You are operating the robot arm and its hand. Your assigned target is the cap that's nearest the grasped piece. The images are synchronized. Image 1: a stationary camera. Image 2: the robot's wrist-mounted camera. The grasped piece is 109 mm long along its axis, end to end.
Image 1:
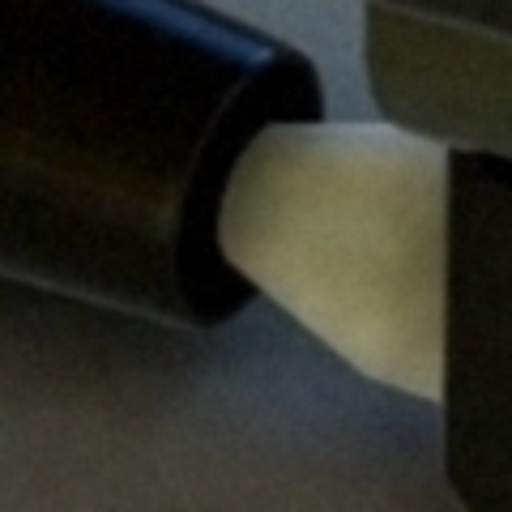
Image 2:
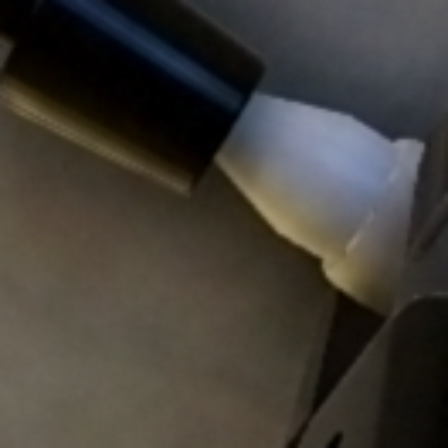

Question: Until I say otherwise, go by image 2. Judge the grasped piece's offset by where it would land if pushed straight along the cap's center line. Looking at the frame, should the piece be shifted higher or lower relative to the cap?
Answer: Lower
